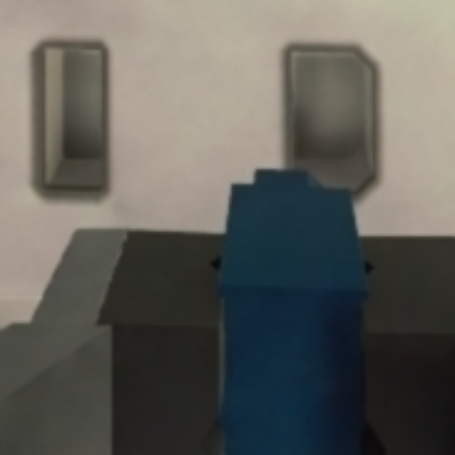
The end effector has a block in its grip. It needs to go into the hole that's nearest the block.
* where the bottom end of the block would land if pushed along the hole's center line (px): [289, 147]
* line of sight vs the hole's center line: 21 degrees
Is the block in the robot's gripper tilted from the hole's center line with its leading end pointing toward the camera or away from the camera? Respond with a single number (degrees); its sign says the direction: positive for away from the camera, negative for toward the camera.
-1
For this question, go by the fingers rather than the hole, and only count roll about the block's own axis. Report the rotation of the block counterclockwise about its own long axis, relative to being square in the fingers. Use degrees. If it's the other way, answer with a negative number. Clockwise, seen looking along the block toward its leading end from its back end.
0
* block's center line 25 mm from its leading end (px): [293, 411]
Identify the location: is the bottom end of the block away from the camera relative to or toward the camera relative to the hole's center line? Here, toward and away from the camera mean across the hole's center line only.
away
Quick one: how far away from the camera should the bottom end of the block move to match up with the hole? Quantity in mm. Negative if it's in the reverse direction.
-3.1
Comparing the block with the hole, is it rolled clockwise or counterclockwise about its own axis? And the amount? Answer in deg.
clockwise, 1 degree
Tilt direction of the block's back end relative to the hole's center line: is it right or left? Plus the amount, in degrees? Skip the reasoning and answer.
0 degrees
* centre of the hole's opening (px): [332, 123]
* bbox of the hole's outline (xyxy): [291, 52, 373, 194]
